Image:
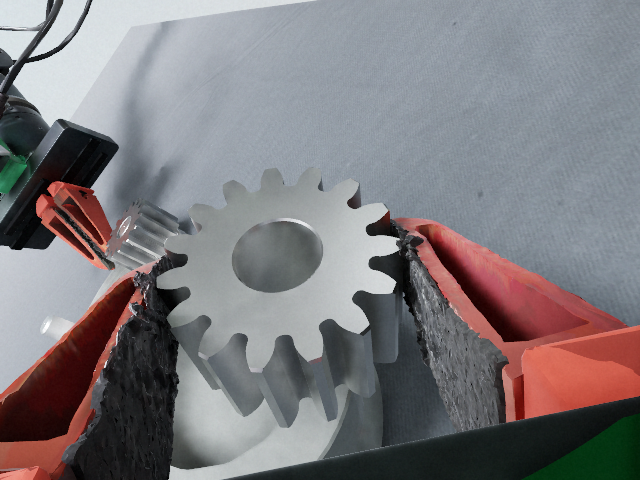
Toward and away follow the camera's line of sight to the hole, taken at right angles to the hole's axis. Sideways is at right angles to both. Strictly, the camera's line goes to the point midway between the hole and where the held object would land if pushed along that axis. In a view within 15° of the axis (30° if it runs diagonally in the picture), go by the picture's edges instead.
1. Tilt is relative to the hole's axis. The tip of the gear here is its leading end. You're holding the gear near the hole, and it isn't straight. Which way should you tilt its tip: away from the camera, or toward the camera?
toward
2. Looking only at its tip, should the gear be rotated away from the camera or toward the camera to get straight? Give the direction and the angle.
Toward the camera, 2°
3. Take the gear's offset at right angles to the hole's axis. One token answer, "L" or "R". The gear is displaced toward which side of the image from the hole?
R
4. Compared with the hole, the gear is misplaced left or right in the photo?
Right
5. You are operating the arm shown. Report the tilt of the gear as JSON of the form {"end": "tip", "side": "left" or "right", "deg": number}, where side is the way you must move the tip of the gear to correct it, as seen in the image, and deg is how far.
{"end": "tip", "side": "right", "deg": 2}
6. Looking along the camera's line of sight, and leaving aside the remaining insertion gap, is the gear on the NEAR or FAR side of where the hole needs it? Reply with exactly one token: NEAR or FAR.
NEAR
